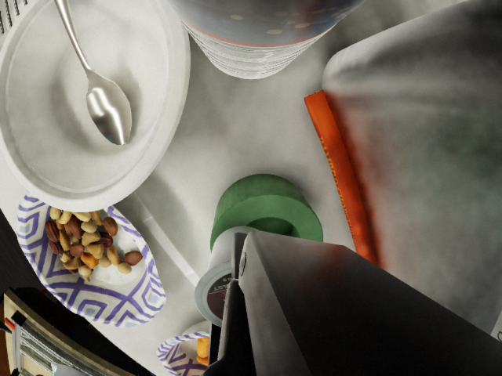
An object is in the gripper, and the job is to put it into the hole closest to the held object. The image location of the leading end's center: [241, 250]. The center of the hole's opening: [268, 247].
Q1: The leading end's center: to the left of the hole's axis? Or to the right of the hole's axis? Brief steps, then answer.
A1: Leading end at [241, 250], hole at [268, 247]
Gap along the axis ≈ 0.8 mm
Pushed straight in, it lands at [241, 249]
Its miss has a component of 26.4 px to the left
Scale that way ≈ 1.58 px/mm
Offset = 26.4 / 1.58 = 16.7 mm
So: Left
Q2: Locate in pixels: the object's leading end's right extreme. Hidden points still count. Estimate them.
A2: [270, 246]
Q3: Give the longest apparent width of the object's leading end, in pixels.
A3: 57 px
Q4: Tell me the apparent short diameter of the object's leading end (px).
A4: 47 px
